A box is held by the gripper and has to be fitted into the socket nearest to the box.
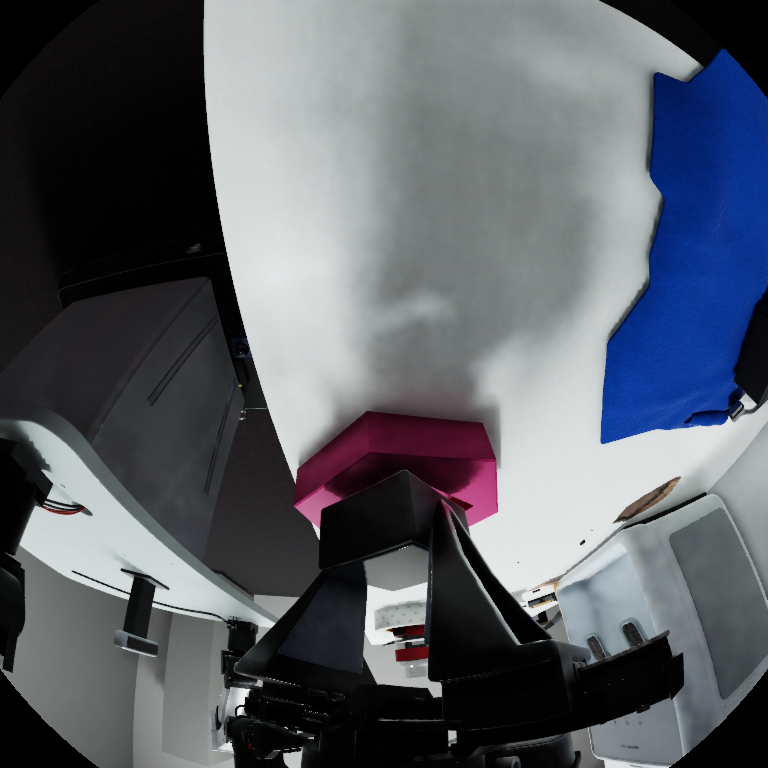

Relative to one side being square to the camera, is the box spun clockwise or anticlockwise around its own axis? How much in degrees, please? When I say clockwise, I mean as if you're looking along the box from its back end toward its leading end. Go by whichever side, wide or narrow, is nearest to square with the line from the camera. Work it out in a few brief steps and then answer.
Across its leading end, its midline runs from (356, 526) to (439, 490)
Square to the camera, that would run from (343, 513) to (446, 504)
So it's rolled about 35° anticlockwise
So: 35° anticlockwise
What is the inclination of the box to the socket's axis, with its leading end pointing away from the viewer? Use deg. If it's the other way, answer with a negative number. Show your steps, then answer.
If it were straight, the box would be seen about 63° from end-on
It's seen about 61° from end-on
Its back end leans 63 - 61 = 2° toward the viewer, so its leading end points away from the viewer
So: 2
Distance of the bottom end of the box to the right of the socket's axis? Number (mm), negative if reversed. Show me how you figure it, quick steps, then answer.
Leading end at (395, 510), socket at (404, 513)
Gap along the axis ≈ 8.1 mm
Pushed straight in, it lands at (393, 495)
Its miss has a component of 9.1 px to the left
Scale that way ≈ 2.0 px/mm
Offset = 9.1 / 2.0 = 4.6 mm
So: -4.6
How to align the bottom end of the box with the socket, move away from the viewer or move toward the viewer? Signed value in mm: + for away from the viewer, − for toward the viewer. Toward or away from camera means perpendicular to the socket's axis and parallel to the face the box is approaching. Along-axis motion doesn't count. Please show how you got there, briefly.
Leading end at (395, 510), socket at (404, 513)
Gap along the axis ≈ 8.1 mm
Pushed straight in, it lands at (393, 495)
Its miss has a component of 19.6 px toward the viewer
Scale that way ≈ 0.92 px/mm
Offset = 19.6 / 0.92 = 21.3 mm
So: 21.3
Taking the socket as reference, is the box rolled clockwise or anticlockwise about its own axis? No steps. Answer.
Clockwise
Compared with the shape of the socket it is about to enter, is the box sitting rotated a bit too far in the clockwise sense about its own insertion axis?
Yes
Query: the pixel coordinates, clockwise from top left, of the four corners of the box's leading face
(319, 508), (405, 466), (465, 508), (388, 539)
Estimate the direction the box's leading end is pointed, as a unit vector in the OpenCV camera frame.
[-0.06, -0.63, 0.77]
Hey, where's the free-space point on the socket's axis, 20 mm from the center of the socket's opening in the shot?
(409, 548)
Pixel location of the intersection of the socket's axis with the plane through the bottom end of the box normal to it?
(406, 527)
